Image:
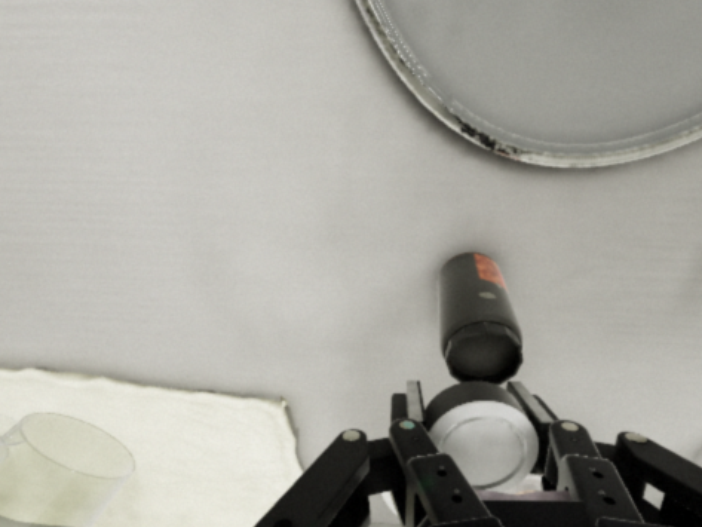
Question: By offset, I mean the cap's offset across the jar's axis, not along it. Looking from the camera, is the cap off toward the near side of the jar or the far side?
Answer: Far side
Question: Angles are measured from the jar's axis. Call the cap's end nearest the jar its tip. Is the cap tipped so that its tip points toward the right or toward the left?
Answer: Its tip points toward the left.
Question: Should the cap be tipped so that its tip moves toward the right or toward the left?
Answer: Its tip should move toward the right.
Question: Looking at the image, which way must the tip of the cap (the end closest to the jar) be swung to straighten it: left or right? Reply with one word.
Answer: right
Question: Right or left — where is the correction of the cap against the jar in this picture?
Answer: Right
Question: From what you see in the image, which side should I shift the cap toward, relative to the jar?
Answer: The right
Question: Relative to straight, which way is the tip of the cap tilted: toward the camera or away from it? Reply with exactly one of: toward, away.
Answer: away
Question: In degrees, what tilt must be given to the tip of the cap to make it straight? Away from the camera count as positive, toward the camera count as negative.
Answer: -15.4°
